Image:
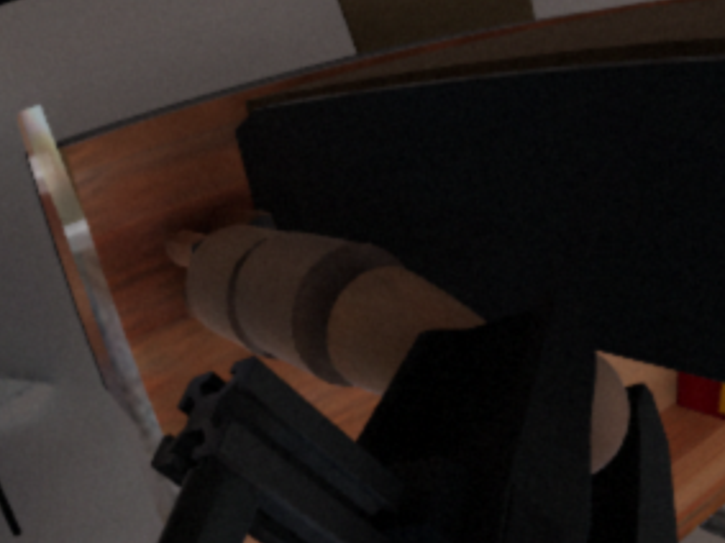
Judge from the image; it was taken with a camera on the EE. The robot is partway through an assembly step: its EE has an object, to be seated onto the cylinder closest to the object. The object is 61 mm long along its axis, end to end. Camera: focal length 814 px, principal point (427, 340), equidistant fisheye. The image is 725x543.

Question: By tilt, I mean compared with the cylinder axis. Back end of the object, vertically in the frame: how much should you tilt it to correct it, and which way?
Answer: 4°, up
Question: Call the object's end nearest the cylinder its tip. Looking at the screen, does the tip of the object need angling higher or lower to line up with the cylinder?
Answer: Lower
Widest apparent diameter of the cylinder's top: 145 px
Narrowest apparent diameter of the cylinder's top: 124 px
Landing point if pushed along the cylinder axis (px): (365, 322)
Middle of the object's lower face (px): (383, 328)
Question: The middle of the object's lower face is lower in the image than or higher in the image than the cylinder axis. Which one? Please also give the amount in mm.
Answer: Lower, 0.6 mm
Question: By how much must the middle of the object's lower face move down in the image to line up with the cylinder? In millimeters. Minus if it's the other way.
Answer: -0.6
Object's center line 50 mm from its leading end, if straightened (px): (564, 391)
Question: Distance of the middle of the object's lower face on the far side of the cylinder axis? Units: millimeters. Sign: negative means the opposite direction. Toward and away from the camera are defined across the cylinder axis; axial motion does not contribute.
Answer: 2.4
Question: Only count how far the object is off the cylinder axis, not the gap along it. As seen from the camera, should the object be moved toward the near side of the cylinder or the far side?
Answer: near
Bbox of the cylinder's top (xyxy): [290, 243, 417, 387]
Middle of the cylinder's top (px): (356, 316)
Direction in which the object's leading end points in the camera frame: [-0.53, -0.25, 0.81]
